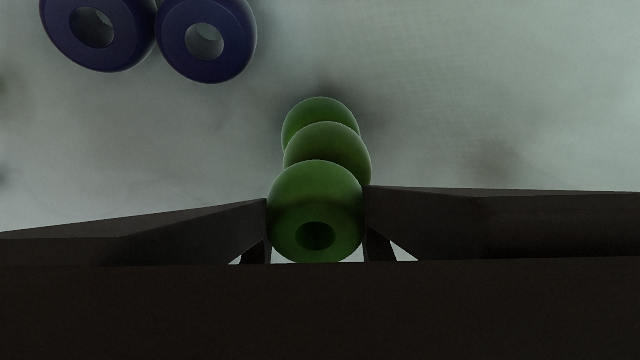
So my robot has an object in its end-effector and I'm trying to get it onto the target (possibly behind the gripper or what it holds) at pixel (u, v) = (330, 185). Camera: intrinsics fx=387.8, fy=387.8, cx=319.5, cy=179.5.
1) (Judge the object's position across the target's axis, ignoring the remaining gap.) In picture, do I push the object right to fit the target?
Yes
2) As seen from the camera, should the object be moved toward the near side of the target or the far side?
far
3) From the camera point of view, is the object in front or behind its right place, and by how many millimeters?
In front, 1.0 mm
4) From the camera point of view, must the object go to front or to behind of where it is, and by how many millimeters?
To behind, 1.0 mm
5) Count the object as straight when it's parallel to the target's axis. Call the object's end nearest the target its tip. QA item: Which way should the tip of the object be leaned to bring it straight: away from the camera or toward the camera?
The tip should be leaned 2° toward the camera.
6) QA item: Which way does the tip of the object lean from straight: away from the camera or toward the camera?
The tip leans 2° away from the camera.
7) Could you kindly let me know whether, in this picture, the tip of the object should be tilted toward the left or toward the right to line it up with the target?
The tip should be tilted toward the left.
